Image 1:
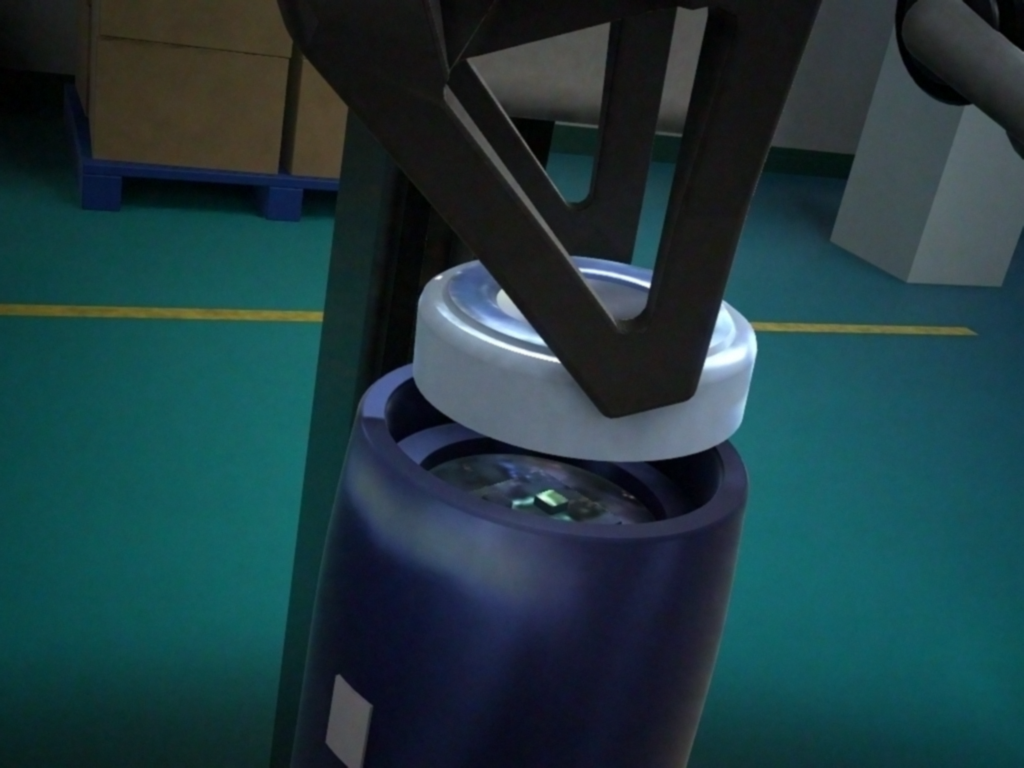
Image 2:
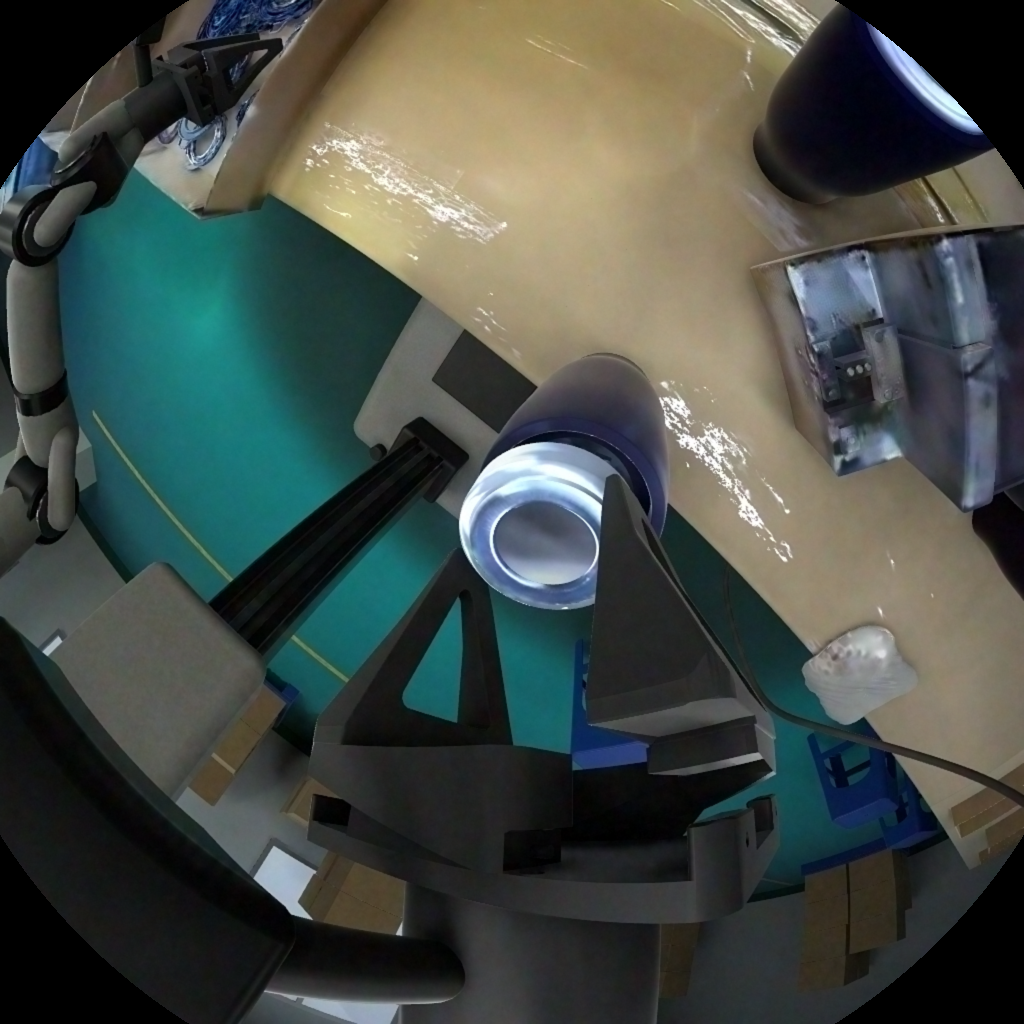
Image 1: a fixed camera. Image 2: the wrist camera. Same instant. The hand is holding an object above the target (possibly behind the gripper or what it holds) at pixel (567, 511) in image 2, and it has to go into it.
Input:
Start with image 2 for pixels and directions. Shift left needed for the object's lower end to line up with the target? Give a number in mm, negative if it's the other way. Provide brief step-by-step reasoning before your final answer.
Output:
Leading end at (552, 521), target at (567, 511)
Gap along the axis ≈ 9.5 mm
Pushed straight in, it lands at (557, 508)
Its miss has a component of 9.9 px left
Scale that way ≈ 2.72 px/mm
Offset = 9.9 / 2.72 = 3.6 mm
So: -3.6
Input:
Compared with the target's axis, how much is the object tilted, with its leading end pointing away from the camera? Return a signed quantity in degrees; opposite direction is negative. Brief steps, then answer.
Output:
Leading end at (552, 521)
10 mm back along its center line: (547, 538)
If it were straight, that would be at (546, 537)
The difference has a component of 0.9 px away from the camera
At about 2.47 px/mm, that's 0.9 / 2.47 = 0.4 mm
Its back end leans asin(0.4 / 10) = 2° that way, so its leading end points towards the camera
So: -2
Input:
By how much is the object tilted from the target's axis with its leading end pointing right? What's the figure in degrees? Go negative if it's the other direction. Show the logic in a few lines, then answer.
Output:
Leading end at (552, 521)
10 mm back along its center line: (547, 538)
If it were straight, that would be at (546, 537)
The difference has a component of 1.6 px right
At about 3.03 px/mm, that's 1.6 / 3.03 = 0.5 mm
Its back end leans asin(0.5 / 10) = 3° that way, so its leading end points left
So: -3
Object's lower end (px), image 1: (578, 382)
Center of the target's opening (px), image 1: (555, 432)
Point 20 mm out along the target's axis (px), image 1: (577, 331)
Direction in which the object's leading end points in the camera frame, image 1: [-0.11, 0.91, 0.41]
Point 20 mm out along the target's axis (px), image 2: (556, 541)
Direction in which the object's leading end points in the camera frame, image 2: [0.24, -0.54, 0.81]
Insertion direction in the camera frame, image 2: [0.29, -0.49, 0.82]
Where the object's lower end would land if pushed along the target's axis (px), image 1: (567, 428)
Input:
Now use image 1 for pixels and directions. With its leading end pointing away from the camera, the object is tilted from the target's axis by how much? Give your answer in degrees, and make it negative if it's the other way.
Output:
1
